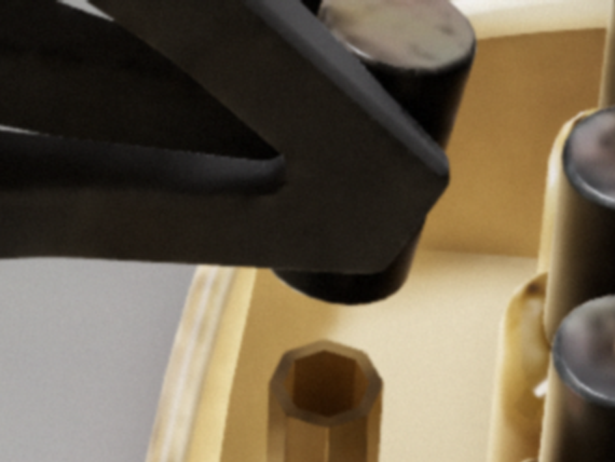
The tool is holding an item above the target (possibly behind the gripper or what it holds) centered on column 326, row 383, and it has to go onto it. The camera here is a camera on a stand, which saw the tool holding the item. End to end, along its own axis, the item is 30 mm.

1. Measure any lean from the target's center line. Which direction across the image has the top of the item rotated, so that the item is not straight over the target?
Right
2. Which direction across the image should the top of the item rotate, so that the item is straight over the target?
Left
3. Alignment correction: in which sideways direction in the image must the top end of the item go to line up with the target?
Left
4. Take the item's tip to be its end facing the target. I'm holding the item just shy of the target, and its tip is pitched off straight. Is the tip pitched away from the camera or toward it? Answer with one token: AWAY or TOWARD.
TOWARD
